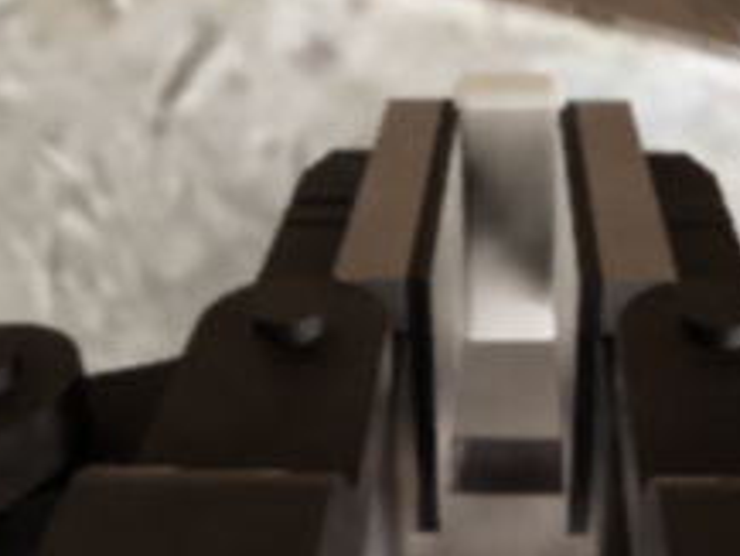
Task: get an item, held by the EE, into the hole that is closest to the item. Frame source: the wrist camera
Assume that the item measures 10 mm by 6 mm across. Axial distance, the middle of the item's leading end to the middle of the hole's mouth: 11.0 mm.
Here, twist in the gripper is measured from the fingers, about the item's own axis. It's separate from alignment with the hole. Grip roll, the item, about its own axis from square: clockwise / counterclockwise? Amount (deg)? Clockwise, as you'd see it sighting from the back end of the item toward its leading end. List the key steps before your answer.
Across its leading end, its midline runs from [461, 327] to [558, 328]
Square in the fingers, that would run from [461, 327] to [558, 328]
So it's rolled about 0°
So: 0 degrees
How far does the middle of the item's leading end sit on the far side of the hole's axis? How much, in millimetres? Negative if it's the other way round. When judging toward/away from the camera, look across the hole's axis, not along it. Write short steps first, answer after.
Leading end at [509, 328], hole at [513, 465]
Gap along the axis ≈ 11.0 mm
Pushed straight in, it lands at [509, 416]
Its miss has a component of 49.1 px away from the camera
Scale that way ≈ 5.52 px/mm
Offset = 49.1 / 5.52 = 8.9 mm
So: 8.9
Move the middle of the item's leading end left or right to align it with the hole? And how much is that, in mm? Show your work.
Leading end at [509, 328], hole at [513, 465]
Gap along the axis ≈ 11.0 mm
Pushed straight in, it lands at [509, 416]
Its miss has a component of 5.0 px left
Scale that way ≈ 9.55 px/mm
Offset = 5.0 / 9.55 = 0.5 mm
So: 0.5 mm right
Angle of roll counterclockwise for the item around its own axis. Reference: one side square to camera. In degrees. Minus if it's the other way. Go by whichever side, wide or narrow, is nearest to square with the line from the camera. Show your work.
Across its leading end, its midline runs from [461, 327] to [558, 328]
Square to the camera, that would run from [461, 328] to [558, 328]
So it's rolled about 1° clockwise
So: -1
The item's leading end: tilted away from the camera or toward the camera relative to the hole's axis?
Away
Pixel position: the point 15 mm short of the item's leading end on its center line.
[509, 204]
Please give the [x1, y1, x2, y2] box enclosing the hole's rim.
[446, 439, 580, 493]
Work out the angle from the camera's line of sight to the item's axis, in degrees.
52
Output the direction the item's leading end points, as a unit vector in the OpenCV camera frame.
[0.04, 0.77, 0.64]
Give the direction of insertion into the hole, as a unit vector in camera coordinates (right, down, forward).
[0.03, 0.85, 0.53]
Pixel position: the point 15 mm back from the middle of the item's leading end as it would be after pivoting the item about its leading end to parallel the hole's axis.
[509, 194]
